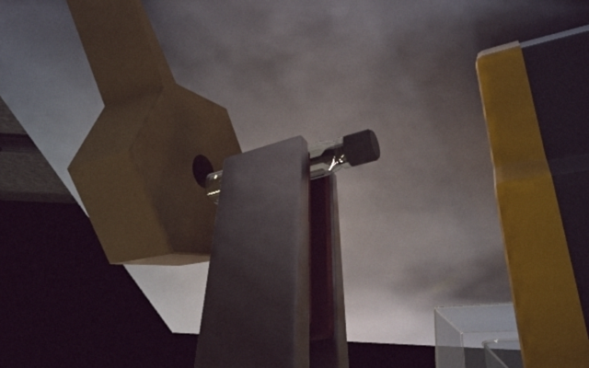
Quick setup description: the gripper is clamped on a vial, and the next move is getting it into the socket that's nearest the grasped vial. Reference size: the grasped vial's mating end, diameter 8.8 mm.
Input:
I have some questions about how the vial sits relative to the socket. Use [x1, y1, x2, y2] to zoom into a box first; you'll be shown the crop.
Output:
[140, 130, 270, 260]
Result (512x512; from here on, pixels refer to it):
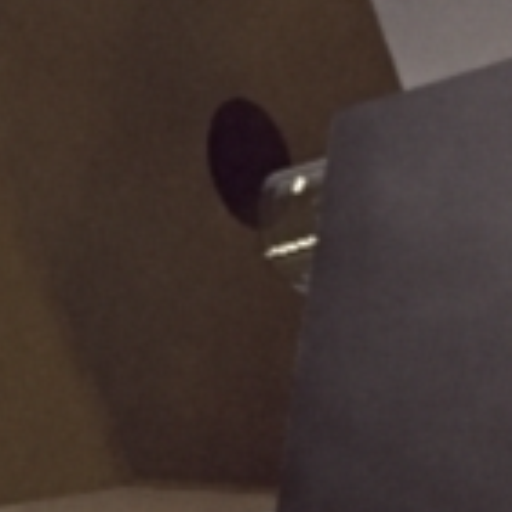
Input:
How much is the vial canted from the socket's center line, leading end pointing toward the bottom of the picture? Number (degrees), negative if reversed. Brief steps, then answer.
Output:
Leading end at (289, 233)
10 mm back along its center line: (408, 200)
If it were straight, that would be at (407, 207)
The difference has a component of 6.0 px toward the top of the picture
At about 14.53 px/mm, that's 6.0 / 14.53 = 0.4 mm
Its rear end leans asin(0.4 / 10) = 2° that way, so its leading end points toward the bottom of the picture
Answer: 2
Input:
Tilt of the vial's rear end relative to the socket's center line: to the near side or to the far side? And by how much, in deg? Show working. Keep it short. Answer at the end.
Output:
Leading end at (289, 233)
10 mm back along its center line: (408, 200)
If it were straight, that would be at (407, 207)
The difference has a component of 2.9 px to the far side
At about 7.71 px/mm, that's 2.9 / 7.71 = 0.4 mm
Its rear end leans asin(0.4 / 10) = 2° that way, so its leading end points to the near side
Answer: far side, 2 degrees
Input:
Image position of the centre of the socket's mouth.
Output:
(251, 164)
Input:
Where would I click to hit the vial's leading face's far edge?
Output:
(321, 225)
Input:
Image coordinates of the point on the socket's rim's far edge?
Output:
(289, 156)
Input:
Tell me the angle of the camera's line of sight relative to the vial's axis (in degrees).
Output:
57 degrees
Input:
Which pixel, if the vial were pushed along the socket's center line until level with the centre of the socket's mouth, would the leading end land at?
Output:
(265, 239)
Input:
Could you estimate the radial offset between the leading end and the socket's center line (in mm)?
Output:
5.5 mm
